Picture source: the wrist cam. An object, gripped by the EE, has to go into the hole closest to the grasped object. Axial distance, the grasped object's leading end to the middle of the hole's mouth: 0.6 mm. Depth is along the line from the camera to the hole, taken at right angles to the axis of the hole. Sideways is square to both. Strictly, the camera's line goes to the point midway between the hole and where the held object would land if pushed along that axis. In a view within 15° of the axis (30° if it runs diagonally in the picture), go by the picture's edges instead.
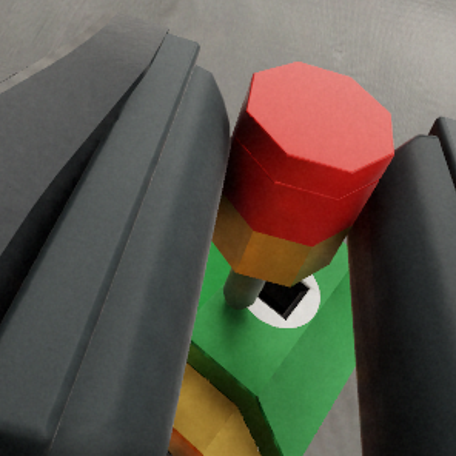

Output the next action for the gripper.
Move the object 4.7 mm right and 6.0 mm away from the camera. Then guide it straight in.
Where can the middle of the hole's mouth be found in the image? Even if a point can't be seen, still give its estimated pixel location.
[279, 288]
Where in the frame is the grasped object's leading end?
[236, 299]
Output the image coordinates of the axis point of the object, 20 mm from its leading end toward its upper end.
[276, 212]
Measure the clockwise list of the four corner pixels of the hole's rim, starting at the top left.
[274, 261], [308, 288], [285, 316], [250, 287]
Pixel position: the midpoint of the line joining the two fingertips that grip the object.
[292, 151]
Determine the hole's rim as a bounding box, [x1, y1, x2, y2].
[250, 261, 308, 316]
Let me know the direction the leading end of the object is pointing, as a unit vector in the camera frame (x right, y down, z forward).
[-0.27, 0.73, 0.63]
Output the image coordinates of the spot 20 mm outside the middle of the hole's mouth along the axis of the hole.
[327, 203]
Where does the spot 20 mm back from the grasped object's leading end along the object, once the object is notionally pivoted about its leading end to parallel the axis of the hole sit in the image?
[279, 212]
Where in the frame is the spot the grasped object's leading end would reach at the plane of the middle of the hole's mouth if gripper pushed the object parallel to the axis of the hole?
[235, 301]
